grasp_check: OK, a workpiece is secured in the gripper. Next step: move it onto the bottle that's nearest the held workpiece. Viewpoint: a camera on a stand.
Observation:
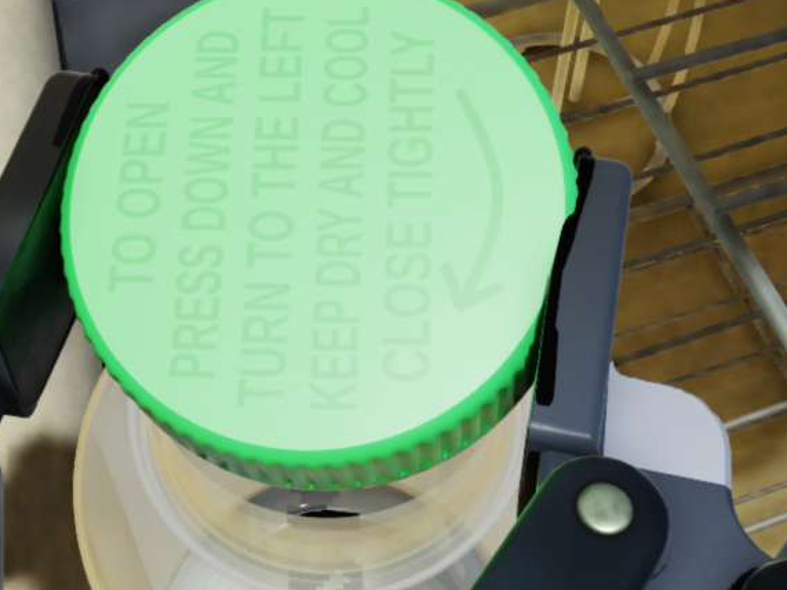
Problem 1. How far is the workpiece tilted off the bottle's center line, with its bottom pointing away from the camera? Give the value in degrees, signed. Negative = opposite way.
+16
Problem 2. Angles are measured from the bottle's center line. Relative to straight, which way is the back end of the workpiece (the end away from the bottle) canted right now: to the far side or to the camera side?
Camera side
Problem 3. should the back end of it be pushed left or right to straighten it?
right
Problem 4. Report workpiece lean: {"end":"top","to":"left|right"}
{"end":"top","to":"left"}
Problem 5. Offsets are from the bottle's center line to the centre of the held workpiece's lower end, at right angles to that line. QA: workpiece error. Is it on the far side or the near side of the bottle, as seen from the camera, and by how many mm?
Far side, 5.8 mm
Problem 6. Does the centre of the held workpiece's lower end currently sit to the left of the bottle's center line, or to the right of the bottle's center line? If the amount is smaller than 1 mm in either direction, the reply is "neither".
neither
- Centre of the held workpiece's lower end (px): (329, 239)
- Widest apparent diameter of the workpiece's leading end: 489 px
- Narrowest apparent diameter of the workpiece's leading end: 467 px
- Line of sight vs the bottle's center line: 28°
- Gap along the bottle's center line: 14.0 mm
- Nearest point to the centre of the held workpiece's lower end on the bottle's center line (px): (327, 280)
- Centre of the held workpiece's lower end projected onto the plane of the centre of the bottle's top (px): (331, 296)
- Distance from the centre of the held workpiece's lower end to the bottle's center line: 5.8 mm
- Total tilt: 17°
